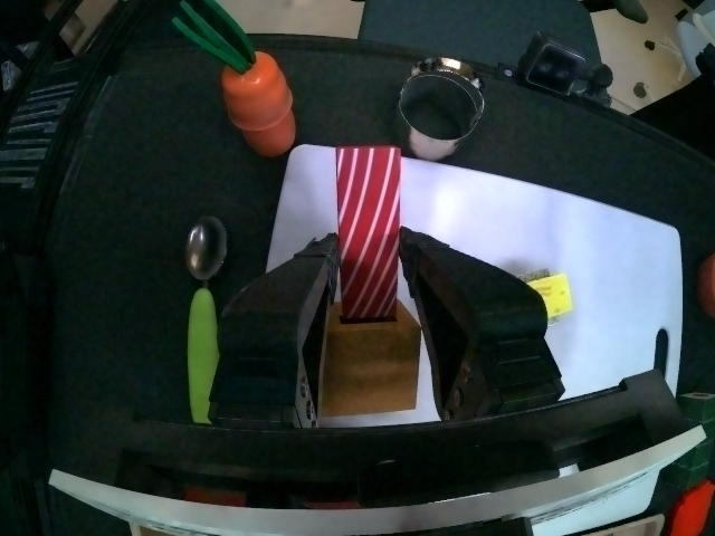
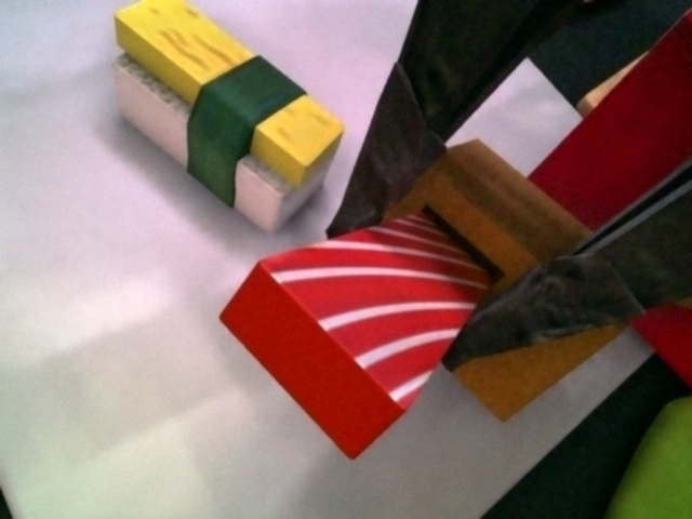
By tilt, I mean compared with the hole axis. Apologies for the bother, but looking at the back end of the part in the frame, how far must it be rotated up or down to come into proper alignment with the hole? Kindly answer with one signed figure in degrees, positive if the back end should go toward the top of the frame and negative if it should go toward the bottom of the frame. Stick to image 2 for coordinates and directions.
-10°
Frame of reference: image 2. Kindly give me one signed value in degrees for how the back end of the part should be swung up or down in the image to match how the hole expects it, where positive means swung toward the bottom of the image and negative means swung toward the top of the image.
+10°
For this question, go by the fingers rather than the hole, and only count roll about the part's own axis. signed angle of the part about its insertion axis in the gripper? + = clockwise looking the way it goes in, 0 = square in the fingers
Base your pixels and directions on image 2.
-4°
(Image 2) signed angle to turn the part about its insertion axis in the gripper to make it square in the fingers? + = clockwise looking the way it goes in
+4°
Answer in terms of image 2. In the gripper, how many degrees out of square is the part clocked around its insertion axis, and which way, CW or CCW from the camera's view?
4° CCW
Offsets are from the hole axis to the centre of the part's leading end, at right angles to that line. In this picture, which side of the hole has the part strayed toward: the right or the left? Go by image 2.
It has strayed toward the left.
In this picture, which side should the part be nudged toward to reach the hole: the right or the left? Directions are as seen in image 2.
It should be nudged toward the right.
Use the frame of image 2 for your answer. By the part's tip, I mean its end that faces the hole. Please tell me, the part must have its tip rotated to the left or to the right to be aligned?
To the right.
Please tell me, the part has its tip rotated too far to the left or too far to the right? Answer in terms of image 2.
Too far to the left.
